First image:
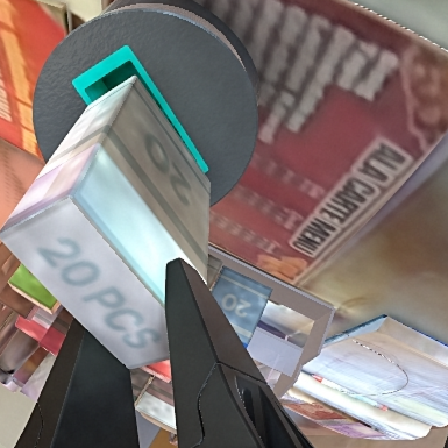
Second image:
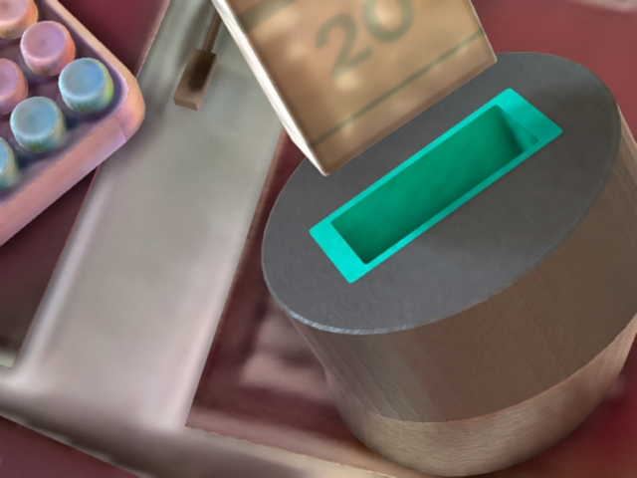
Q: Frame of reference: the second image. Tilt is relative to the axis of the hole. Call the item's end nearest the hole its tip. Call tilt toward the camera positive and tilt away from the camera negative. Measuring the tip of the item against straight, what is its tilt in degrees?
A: -2°
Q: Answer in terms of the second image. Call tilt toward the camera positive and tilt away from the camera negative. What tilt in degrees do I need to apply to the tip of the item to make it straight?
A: +2°
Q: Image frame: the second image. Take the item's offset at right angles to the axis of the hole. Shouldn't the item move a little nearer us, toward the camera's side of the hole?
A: Yes
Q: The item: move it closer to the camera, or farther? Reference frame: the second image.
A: Closer
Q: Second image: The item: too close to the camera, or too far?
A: Too far
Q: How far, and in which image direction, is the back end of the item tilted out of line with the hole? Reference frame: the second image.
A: 3° to the right
